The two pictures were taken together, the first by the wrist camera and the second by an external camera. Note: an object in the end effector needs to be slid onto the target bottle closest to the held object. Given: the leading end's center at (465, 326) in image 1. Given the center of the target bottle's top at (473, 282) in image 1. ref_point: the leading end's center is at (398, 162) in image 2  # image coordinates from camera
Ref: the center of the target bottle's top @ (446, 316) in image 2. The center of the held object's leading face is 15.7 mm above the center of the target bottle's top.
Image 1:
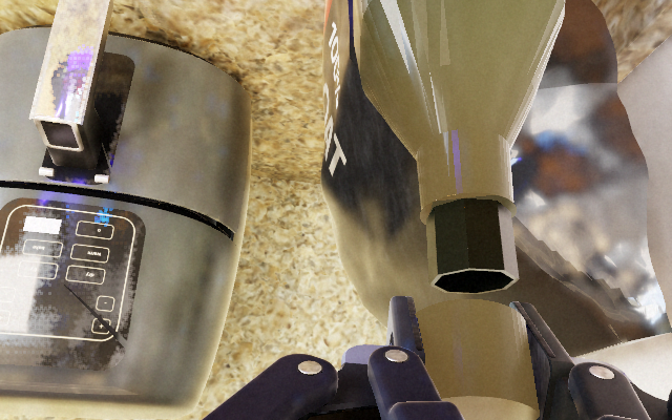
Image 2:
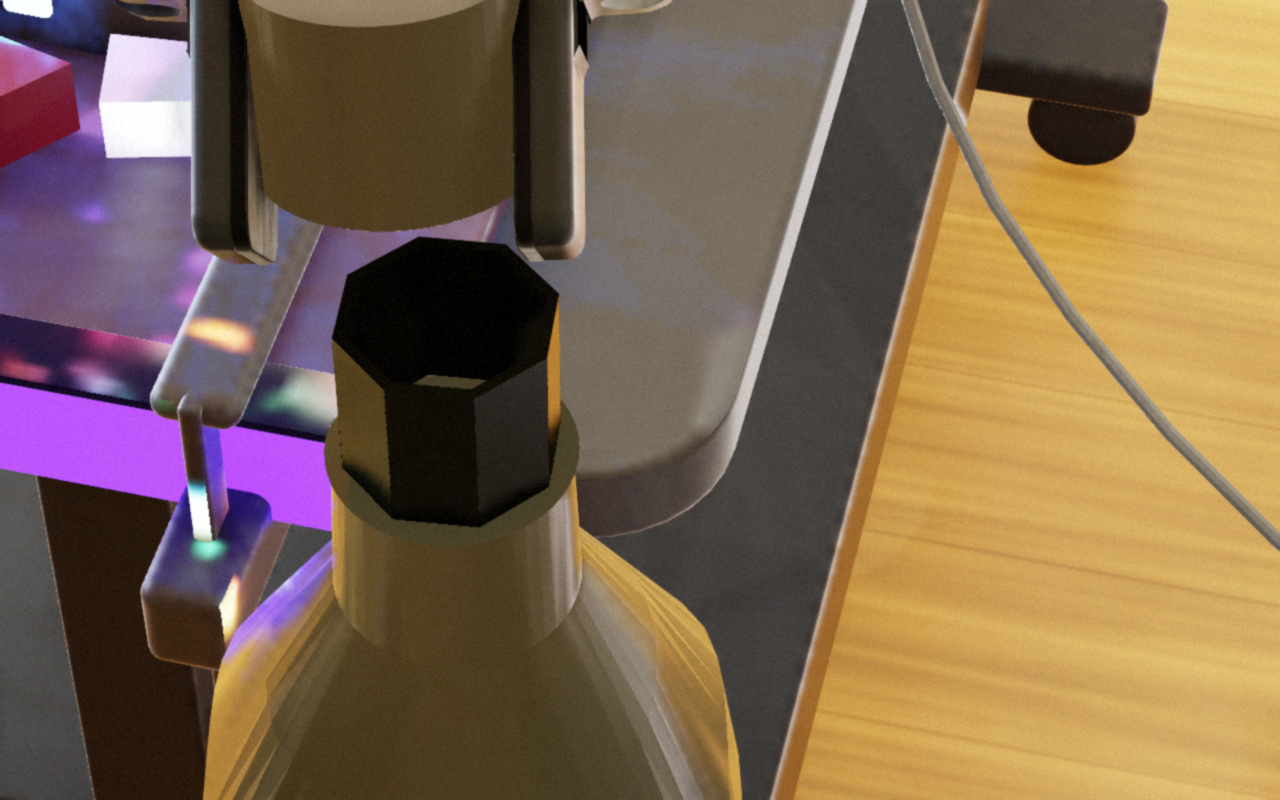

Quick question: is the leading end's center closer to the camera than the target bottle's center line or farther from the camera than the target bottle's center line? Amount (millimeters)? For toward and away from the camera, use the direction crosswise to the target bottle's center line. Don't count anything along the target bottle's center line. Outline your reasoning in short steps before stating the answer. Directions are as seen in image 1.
Image 1: leading end at (465, 326), target bottle at (473, 282)
Image 2: leading end at (398, 162), target bottle at (446, 316)
Let g be the gap along the axis, d the offset away from image 1's camera, and s the offset to the right in image 1
s ≈ -3.3 mm
In image 1 it looks 12.0 mm out along the axis: 0.95 g + 0.3 d = 12.0
In image 2 it looks 17.6 mm out along the axis: 0.69 g - 0.71 d + 0.11 s = 17.6
Solving: g = 15.8 mm, d = -10.0 mm
Answer: Closer, 10.0 mm

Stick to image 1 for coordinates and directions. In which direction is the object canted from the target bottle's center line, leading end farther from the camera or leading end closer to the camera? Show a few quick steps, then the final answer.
If it were straight, the object would be seen about 77° from end-on
It's seen about 63° from end-on
Its back end leans 77 - 63 = 14° closer to the camera, so its leading end points farther from the camera
Answer: Farther

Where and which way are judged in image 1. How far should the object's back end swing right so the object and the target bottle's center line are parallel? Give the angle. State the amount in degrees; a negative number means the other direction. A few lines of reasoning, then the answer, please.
Leading end at (465, 326)
20 mm back along its center line: (471, 398)
If it were straight, that would be at (471, 402)
The difference has a component of 0.5 px right
At about 3.97 px/mm, that's 0.5 / 3.97 = 0.1 mm
Its back end leans asin(0.1 / 20) = 0° that way
Answer: 0

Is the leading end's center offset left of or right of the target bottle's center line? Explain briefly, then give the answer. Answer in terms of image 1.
Leading end at (465, 326), target bottle at (473, 282)
Gap along the axis ≈ 15.7 mm
Pushed straight on, it lands at (461, 272)
Its miss has a component of 11.3 px left
Scale that way ≈ 3.45 px/mm
Offset = 11.3 / 3.45 = 3.3 mm
Answer: Left

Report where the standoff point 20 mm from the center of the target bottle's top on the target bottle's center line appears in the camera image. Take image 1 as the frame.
(478, 348)

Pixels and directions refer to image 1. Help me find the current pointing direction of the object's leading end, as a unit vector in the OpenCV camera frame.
[0.08, -0.78, 0.63]

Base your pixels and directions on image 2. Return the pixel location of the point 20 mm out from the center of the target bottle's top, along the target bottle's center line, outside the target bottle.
(440, 190)

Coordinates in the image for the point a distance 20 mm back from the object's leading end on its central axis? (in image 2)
(384, 3)

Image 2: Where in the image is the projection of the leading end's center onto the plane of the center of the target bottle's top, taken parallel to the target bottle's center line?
(403, 260)
